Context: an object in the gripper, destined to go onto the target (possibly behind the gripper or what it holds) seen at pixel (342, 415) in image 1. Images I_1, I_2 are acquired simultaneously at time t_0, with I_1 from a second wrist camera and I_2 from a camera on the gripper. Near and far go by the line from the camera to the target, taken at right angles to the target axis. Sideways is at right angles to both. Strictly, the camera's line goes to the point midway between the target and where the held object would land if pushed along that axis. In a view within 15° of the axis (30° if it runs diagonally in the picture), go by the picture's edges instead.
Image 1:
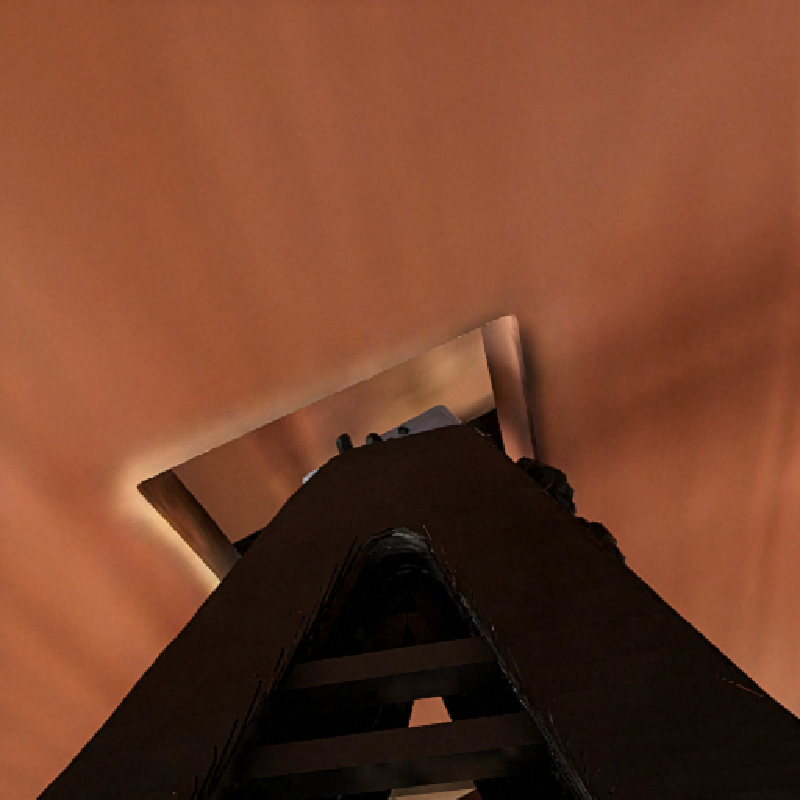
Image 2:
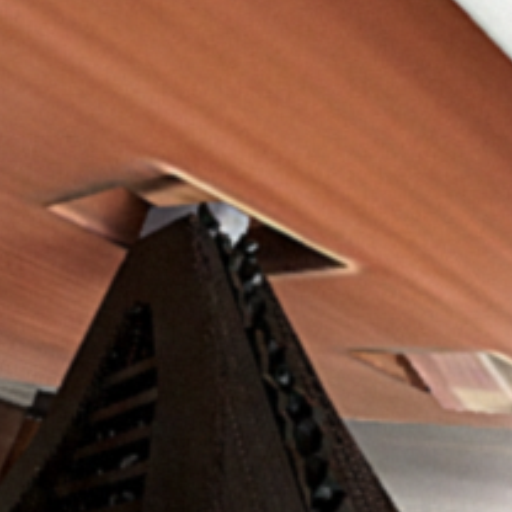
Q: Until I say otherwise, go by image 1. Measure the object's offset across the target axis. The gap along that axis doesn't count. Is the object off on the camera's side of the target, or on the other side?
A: the other side
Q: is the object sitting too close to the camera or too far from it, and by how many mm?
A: too far from the camera, 4.2 mm
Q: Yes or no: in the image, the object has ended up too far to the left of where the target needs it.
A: No
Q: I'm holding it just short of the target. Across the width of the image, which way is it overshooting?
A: To the right.
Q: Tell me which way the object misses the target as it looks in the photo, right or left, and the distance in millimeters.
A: Right, 2.3 millimeters
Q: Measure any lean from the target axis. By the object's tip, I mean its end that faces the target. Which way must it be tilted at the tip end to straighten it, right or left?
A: right
